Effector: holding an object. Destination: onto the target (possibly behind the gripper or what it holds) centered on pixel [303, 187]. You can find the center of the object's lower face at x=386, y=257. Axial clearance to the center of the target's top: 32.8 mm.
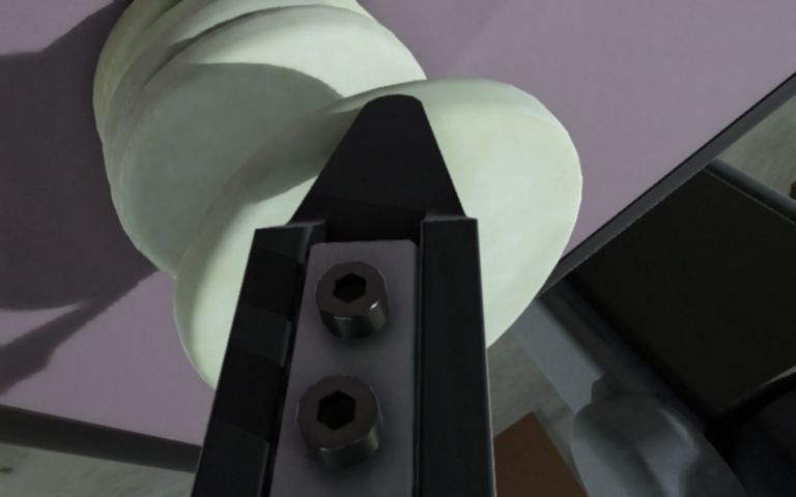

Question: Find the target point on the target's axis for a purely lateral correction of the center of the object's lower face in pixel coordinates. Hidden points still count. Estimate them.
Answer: x=357, y=292
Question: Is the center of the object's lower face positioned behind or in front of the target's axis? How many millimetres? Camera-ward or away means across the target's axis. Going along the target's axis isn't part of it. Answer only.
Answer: in front, 5.2 mm
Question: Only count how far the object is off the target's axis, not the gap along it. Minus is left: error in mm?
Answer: 7.9 mm
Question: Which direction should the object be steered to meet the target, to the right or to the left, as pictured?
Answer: It should be steered to the left.
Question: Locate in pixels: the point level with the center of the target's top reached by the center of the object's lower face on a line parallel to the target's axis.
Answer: x=326, y=154
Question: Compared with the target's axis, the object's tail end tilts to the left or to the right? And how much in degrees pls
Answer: right, 1.3°
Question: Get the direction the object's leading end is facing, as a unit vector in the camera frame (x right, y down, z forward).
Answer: [-0.43, -0.66, 0.62]
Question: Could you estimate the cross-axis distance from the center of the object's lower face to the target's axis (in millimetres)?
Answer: 9.4 mm
